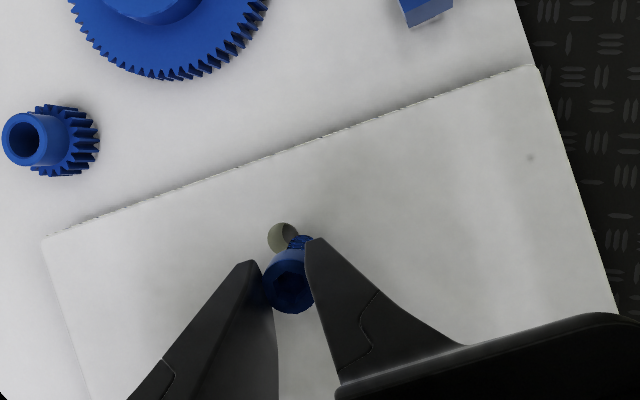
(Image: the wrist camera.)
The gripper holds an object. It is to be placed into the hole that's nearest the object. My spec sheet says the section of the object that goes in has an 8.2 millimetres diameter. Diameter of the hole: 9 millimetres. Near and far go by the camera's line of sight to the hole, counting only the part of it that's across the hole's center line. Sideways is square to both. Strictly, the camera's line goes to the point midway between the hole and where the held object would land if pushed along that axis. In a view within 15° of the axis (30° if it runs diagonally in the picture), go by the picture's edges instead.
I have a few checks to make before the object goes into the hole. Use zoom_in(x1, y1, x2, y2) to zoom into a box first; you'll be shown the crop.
zoom_in(240, 210, 360, 330)
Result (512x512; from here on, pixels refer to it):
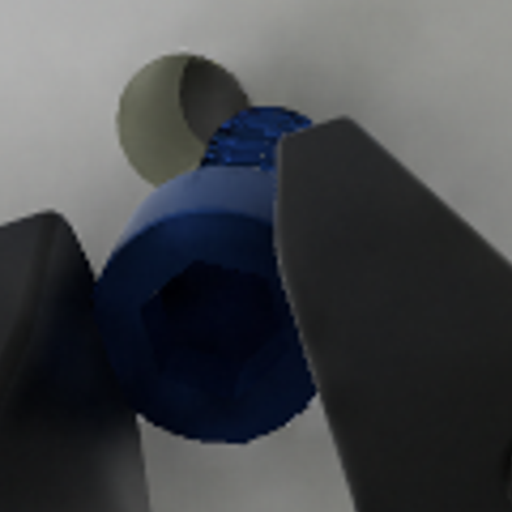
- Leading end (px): (270, 166)
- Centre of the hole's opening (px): (184, 124)
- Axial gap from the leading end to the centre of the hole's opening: 2 mm
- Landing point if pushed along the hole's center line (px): (278, 161)
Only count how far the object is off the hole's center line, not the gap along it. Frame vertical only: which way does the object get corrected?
Toward the top
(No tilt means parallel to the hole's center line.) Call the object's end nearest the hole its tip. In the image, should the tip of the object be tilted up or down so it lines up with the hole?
down
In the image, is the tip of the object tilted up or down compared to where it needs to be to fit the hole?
up
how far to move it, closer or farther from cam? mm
farther, 4 mm
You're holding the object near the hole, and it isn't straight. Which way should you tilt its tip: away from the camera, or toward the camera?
toward
